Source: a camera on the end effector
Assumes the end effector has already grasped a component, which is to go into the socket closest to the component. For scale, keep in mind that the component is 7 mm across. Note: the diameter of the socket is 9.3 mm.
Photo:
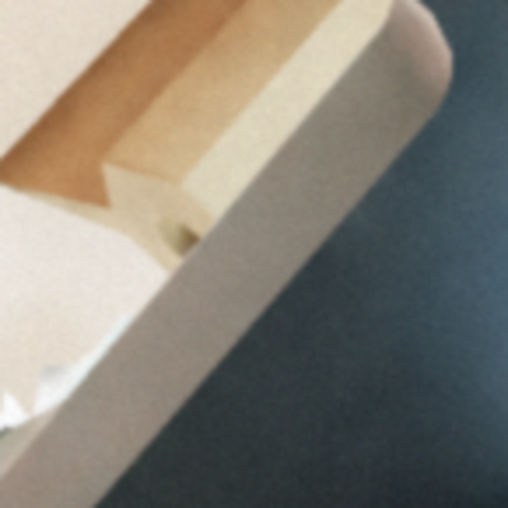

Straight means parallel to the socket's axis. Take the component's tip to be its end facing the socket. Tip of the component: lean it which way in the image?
Right
